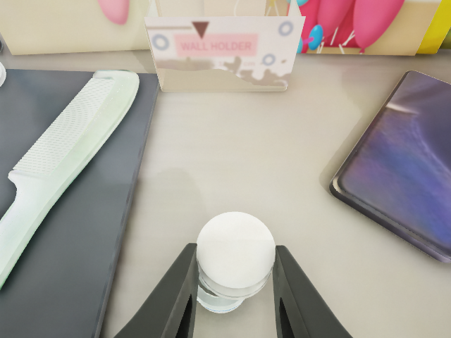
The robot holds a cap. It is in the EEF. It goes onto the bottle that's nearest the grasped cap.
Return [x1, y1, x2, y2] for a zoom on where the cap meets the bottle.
[140, 170, 290, 320]
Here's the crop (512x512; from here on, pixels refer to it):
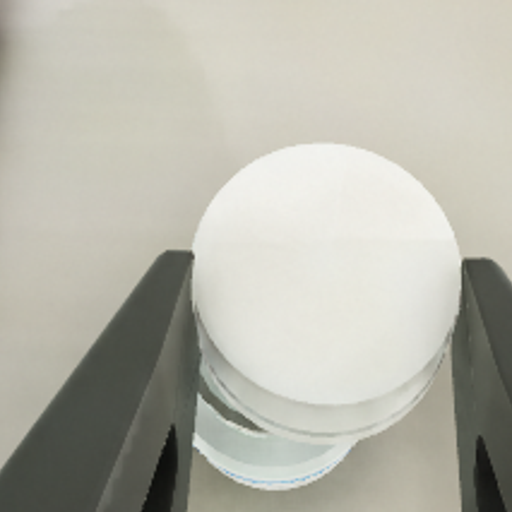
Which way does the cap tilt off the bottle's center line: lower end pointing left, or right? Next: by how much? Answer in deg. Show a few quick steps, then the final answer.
Lower end at (321, 304)
10 mm back along its center line: (325, 268)
If it were straight, that would be at (324, 281)
The difference has a component of 0.8 px right
At about 10.08 px/mm, that's 0.8 / 10.08 = 0.1 mm
Its top leans asin(0.1 / 10) = 1° that way, so its lower end points left
Final answer: 1° left
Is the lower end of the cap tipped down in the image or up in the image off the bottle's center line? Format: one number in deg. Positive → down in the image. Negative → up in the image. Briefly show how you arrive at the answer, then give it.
Lower end at (321, 304)
10 mm back along its center line: (325, 268)
If it were straight, that would be at (324, 281)
The difference has a component of 13.2 px up in the image
At about 10.27 px/mm, that's 13.2 / 10.27 = 1.3 mm
Its top leans asin(1.3 / 10) = 7° that way, so its lower end points down in the image
Final answer: +7
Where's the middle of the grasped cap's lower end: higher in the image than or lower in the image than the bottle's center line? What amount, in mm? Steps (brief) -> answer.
Lower end at (321, 304), bottle at (273, 331)
Gap along the axis ≈ 7.9 mm
Pushed straight on, it lands at (319, 320)
Its miss has a component of 11.2 px up in the image
Scale that way ≈ 9.05 px/mm
Offset = 11.2 / 9.05 = 1.2 mm
Final answer: 1.2 mm higher
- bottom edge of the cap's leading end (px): (324, 444)
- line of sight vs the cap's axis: 20°
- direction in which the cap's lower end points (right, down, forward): [-0.01, 0.64, 0.77]
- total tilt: 7°
